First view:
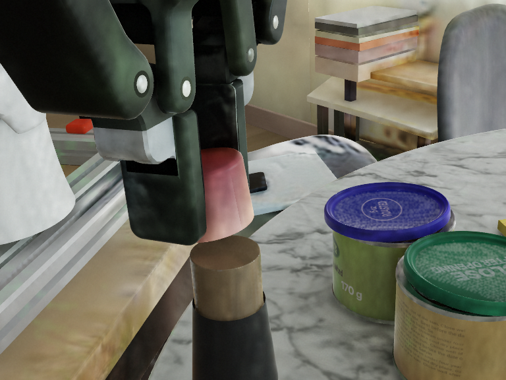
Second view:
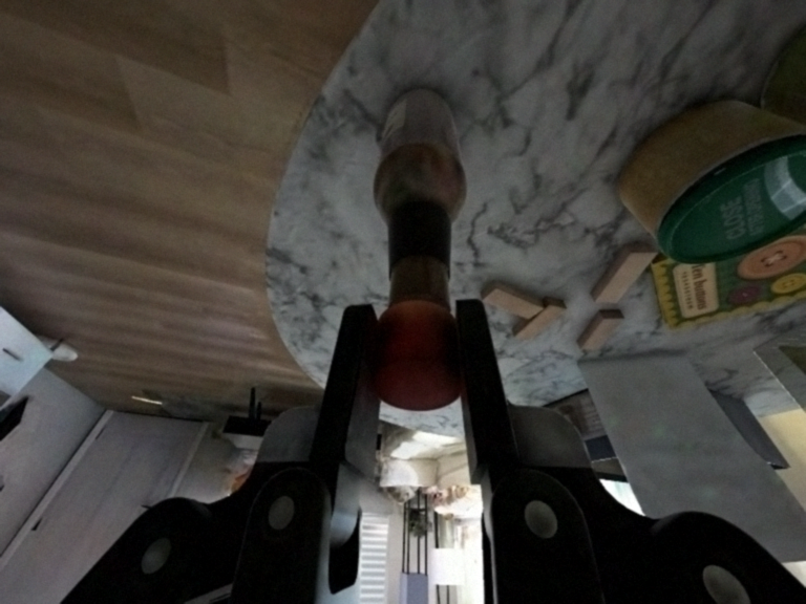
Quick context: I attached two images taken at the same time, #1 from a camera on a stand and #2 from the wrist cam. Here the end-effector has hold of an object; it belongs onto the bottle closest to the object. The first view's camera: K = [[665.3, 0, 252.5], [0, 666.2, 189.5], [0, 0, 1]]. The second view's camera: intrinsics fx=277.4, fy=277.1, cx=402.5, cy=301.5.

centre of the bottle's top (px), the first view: [225, 251]
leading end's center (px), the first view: [212, 223]
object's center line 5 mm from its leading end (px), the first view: [209, 208]
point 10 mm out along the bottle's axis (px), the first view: [222, 221]
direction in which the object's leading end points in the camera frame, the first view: [0.20, 0.92, 0.35]
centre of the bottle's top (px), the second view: [419, 314]
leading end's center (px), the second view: [416, 331]
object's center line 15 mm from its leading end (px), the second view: [415, 372]
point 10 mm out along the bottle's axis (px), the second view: [419, 339]
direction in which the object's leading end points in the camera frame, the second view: [0.07, -0.65, 0.76]
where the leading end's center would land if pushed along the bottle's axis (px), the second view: [417, 308]
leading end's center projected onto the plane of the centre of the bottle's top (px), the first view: [215, 250]
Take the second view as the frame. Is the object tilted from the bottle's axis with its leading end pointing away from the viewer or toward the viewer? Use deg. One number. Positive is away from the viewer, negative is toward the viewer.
+9.0
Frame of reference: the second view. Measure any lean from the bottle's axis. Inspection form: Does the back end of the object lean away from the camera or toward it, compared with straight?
The back end leans 9.0° toward the camera.
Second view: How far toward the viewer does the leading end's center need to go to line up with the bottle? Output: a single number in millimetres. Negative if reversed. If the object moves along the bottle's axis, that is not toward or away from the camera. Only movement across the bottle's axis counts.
-3
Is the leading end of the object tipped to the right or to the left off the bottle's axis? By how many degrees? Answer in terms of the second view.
right, 1.5°
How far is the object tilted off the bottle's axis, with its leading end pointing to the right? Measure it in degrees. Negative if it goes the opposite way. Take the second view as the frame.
+1.5
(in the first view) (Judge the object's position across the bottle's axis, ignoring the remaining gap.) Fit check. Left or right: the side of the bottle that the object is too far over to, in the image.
Left
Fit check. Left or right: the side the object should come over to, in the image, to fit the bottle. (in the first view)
Right
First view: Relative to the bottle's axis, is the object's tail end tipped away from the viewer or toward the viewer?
away
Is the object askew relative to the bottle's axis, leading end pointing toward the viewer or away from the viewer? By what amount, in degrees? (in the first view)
toward, 4.0°
